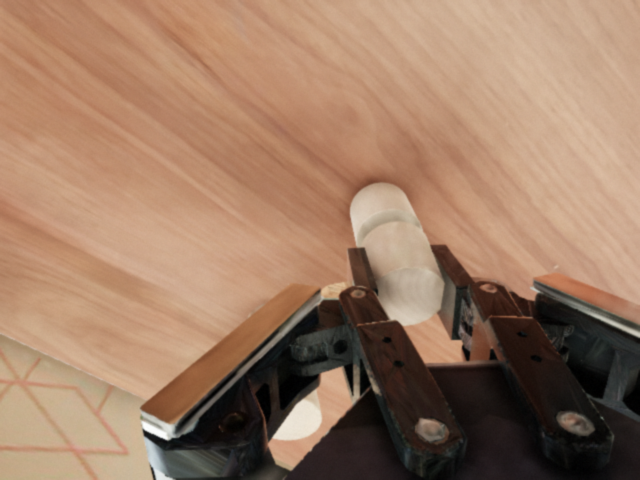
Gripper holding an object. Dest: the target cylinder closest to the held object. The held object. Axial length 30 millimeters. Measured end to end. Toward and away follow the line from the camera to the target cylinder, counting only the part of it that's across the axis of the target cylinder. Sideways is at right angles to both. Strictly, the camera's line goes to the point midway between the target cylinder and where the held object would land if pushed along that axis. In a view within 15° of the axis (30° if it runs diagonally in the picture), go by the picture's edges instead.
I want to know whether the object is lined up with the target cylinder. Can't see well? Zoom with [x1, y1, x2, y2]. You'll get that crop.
[340, 180, 490, 330]
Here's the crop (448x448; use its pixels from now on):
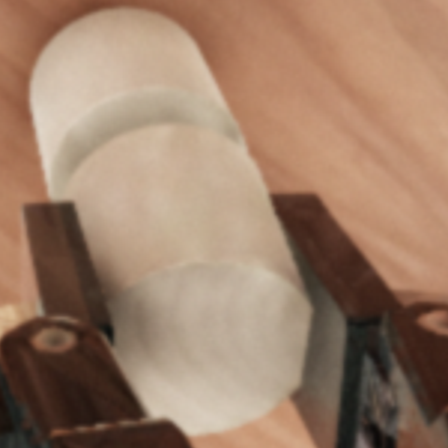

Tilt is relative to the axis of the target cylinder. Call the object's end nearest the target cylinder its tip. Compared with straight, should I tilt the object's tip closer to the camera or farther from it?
Farther from the camera.

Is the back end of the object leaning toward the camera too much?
No

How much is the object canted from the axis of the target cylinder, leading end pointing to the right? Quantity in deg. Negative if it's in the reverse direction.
2

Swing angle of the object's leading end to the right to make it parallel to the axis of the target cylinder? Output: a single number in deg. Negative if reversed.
-2

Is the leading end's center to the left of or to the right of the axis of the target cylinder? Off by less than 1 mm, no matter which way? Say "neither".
neither

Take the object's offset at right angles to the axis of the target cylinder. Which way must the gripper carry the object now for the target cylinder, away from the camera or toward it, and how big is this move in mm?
Toward the camera, 3 mm.

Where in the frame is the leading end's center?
(161, 208)

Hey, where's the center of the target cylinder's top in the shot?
(148, 178)

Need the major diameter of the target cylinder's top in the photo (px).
204

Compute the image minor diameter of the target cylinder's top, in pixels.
170

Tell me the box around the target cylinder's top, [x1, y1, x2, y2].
[48, 88, 249, 262]

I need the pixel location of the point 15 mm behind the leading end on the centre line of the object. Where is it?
(180, 274)

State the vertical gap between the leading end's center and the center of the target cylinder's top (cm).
0.4

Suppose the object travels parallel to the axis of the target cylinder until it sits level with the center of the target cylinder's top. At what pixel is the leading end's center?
(156, 192)

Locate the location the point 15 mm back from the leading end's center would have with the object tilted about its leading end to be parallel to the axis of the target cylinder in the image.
(183, 268)
